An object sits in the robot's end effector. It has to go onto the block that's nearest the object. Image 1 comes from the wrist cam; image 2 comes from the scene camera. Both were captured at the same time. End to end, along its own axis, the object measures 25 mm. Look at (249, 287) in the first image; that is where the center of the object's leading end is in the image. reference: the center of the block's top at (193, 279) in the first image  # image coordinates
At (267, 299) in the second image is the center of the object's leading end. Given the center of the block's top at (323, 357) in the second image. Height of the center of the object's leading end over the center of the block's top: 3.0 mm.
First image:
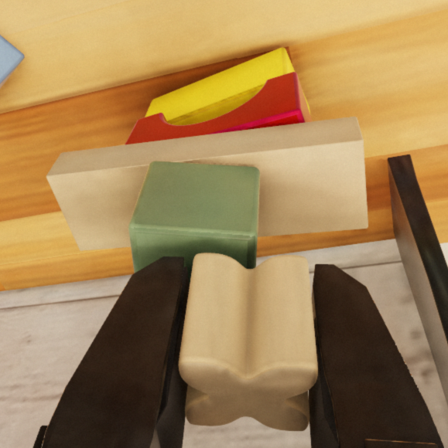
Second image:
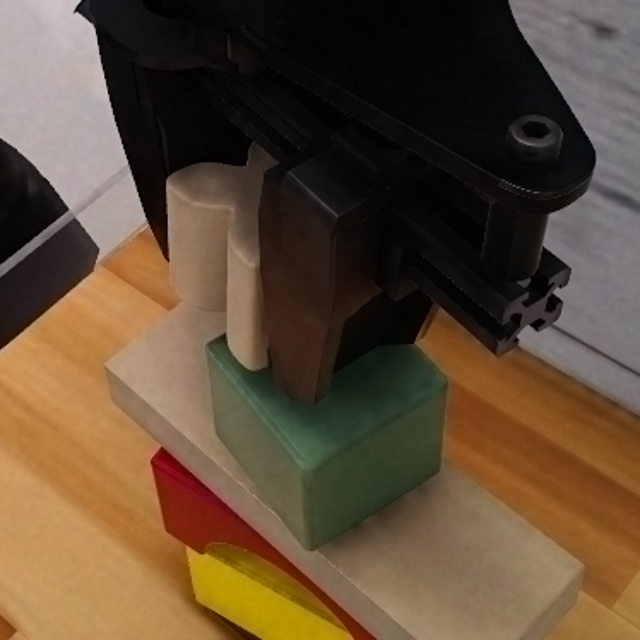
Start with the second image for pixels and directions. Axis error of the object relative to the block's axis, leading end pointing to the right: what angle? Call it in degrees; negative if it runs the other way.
-3.5
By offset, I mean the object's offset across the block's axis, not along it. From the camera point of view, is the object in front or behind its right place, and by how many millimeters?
Behind, 10 mm
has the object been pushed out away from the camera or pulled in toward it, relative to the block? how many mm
pushed out away from the camera, 10 mm
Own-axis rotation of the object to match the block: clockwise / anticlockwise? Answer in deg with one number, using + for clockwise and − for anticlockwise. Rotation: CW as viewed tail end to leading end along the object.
1.3
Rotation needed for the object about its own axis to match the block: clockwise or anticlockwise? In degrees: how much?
Clockwise, 1.3°
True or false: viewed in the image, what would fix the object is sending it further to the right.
True
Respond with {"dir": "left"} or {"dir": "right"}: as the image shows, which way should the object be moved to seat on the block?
{"dir": "right"}
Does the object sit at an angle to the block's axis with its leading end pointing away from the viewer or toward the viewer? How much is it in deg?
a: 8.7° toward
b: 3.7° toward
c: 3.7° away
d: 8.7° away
b
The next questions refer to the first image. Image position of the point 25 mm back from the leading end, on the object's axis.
(246, 399)
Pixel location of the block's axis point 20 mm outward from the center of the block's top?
(179, 354)
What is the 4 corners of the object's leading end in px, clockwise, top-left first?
(192, 248), (309, 253), (300, 322), (198, 317)
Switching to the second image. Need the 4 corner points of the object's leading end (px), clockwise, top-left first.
(165, 284), (283, 227), (372, 314), (248, 379)
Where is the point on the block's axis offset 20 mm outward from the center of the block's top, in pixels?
(323, 279)
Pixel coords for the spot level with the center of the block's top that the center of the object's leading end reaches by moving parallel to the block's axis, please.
(267, 310)
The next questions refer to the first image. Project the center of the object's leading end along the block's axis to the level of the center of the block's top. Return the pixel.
(250, 277)
